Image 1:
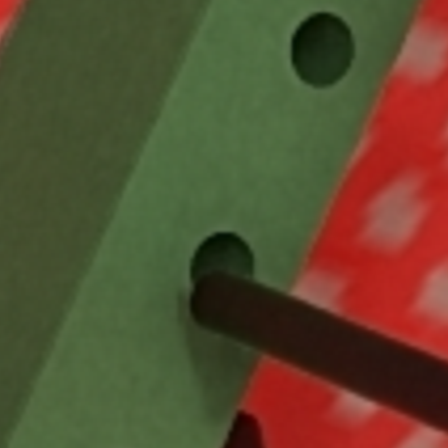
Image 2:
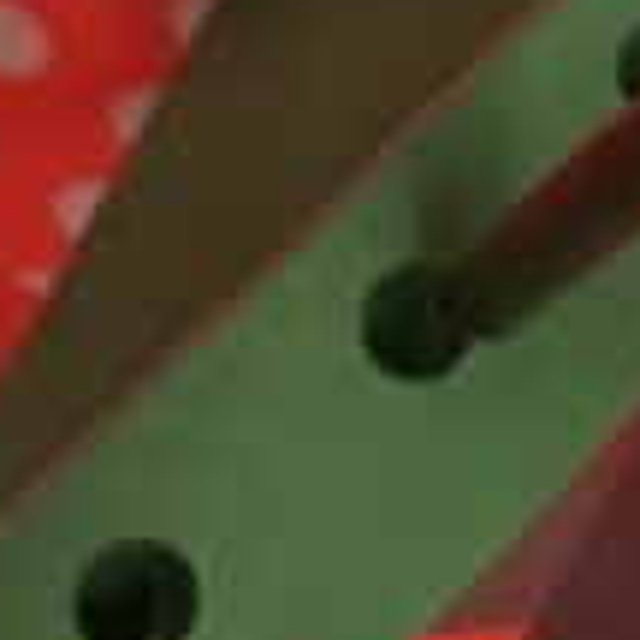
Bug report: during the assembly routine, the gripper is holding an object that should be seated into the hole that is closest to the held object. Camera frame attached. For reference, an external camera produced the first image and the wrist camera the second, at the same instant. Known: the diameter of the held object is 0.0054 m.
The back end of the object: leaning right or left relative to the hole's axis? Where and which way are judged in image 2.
Right
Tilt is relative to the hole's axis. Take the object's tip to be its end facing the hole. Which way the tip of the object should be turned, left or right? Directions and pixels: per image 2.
It should be turned to the right.
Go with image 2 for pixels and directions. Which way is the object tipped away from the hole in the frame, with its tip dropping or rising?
dropping
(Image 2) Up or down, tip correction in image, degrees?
Up 6°
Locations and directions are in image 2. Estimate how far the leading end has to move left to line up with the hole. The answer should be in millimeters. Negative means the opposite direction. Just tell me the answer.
2.9
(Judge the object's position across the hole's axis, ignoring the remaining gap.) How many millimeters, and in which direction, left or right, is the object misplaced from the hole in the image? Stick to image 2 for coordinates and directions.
2.9 mm, right
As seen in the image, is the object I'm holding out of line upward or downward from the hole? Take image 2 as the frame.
upward
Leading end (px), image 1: (215, 299)
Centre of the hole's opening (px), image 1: (222, 270)
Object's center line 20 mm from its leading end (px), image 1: (346, 354)
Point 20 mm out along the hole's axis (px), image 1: (356, 297)
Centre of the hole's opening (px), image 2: (417, 321)
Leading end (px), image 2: (482, 294)
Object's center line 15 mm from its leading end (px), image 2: (569, 226)
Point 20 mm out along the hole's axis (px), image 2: (510, 273)
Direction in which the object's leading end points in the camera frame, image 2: [-0.38, 0.36, 0.85]
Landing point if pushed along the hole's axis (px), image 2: (470, 300)
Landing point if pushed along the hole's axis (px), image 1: (197, 295)
